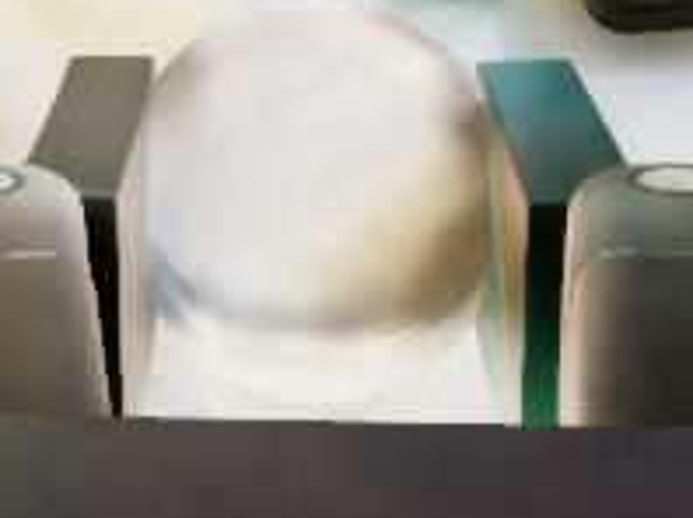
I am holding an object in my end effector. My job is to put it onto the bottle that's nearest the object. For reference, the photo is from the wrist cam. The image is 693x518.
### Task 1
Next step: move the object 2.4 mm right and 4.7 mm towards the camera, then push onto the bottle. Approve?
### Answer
No. Swing the object's upper end 2° right and 5° away from the camera, pivoting on its bottom. Then make that move, and slide it straight on.
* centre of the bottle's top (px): (333, 309)
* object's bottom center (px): (315, 234)
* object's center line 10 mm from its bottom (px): (316, 188)
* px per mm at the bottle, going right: 12.7
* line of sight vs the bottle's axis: 23°
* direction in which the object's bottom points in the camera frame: [0.04, 0.36, 0.93]
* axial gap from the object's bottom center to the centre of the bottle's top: 3.2 mm
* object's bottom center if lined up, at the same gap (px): (336, 293)
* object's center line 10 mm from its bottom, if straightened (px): (324, 179)
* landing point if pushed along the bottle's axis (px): (312, 251)
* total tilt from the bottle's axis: 5°
